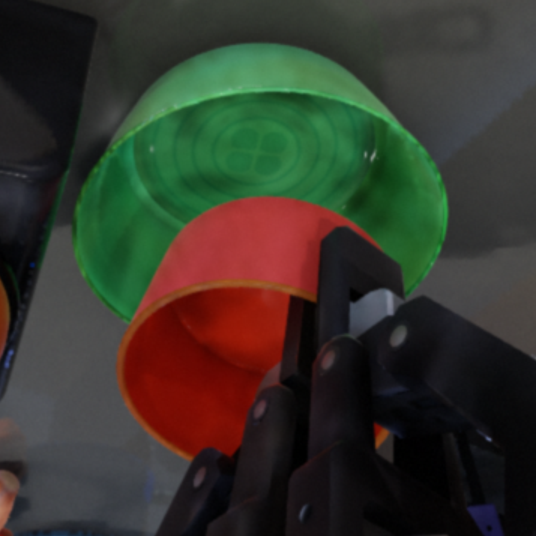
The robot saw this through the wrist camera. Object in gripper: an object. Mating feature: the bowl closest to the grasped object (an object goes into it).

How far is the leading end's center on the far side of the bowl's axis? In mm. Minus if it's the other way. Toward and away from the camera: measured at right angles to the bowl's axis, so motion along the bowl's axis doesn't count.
-1.0
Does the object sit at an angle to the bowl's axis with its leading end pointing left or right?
Right
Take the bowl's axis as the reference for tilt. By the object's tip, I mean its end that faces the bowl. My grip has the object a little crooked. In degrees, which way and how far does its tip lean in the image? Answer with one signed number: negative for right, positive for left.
-14°
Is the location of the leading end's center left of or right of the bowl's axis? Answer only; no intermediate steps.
Right
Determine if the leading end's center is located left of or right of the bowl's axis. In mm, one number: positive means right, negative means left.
4.4
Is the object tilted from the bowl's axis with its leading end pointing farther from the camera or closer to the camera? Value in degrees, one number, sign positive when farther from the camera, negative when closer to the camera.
7
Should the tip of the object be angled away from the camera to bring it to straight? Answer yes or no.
no
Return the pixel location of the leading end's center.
(285,286)
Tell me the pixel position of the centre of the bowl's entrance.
(265,241)
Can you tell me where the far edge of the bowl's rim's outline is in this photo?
(278,350)
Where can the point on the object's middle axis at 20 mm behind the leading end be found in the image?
(273,339)
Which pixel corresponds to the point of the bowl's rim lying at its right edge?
(444,220)
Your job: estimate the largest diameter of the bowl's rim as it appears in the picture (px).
366
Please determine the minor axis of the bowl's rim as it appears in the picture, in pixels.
257
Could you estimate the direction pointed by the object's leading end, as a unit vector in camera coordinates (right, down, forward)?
[0.14, -0.48, 0.86]
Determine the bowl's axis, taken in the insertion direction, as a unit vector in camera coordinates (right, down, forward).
[-0.11, -0.58, 0.81]
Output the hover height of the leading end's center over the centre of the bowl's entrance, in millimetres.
19.5
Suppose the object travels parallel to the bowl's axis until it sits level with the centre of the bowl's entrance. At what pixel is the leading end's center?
(279,237)
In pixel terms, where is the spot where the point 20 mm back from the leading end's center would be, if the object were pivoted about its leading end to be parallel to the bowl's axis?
(292,345)
